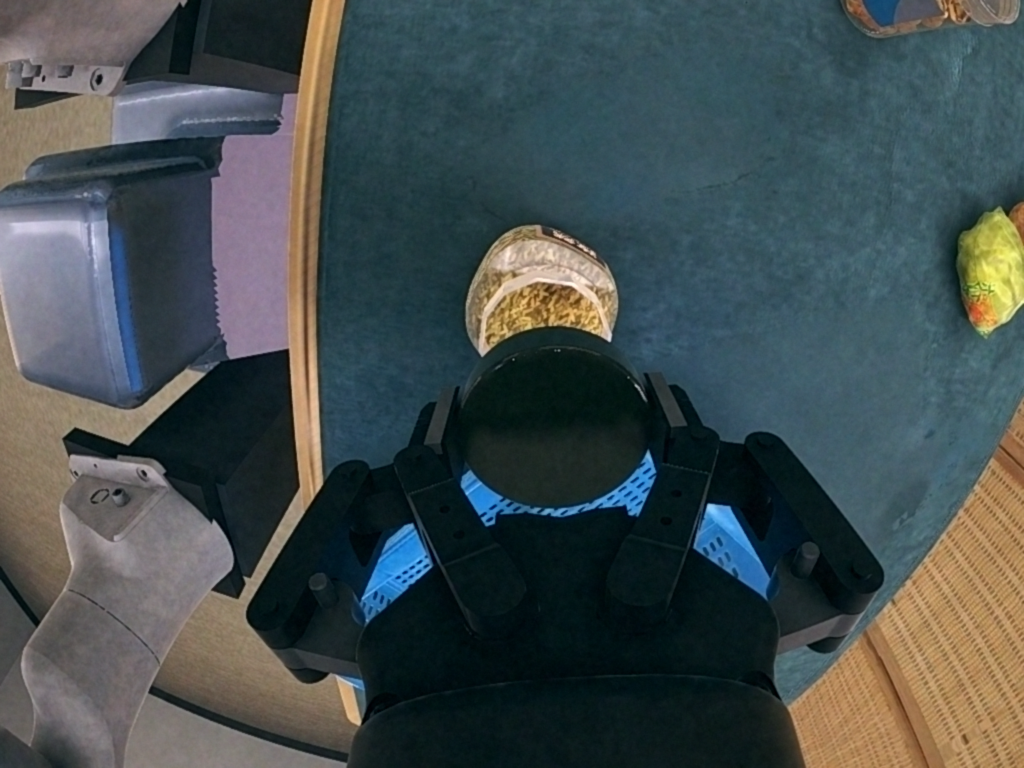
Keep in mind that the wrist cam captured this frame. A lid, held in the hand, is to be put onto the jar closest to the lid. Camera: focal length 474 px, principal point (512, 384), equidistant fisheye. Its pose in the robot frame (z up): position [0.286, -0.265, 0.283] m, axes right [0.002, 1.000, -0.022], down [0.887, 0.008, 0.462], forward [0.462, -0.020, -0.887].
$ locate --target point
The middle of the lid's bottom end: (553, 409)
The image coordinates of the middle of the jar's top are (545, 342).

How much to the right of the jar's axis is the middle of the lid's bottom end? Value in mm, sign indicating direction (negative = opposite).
0.5
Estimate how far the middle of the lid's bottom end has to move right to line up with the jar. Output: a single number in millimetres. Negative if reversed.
-0.5
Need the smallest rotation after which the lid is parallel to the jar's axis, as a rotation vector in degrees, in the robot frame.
[-1, -1, 0]
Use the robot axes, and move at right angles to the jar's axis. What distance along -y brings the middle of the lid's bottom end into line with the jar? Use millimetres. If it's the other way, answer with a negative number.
1.5
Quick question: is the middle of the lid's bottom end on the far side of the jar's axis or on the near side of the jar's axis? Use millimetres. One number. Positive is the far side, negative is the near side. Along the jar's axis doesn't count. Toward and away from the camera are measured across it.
7.5
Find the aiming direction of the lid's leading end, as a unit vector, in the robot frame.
[-0.01, 0.02, -1.00]
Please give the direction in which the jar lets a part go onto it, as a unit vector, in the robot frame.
[0.00, 0.00, -1.00]
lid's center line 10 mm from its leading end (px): (554, 425)
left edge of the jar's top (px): (479, 350)
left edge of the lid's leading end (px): (464, 417)
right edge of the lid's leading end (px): (643, 400)
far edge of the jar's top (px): (551, 400)
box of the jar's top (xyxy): [479, 278, 610, 400]
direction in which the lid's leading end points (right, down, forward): [0.04, -0.47, 0.88]
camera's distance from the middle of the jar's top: 20.4 cm
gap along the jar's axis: 43.9 mm
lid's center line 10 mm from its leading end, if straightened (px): (555, 424)
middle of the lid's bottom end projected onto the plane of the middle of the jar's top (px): (548, 358)
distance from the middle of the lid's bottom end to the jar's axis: 7.5 mm
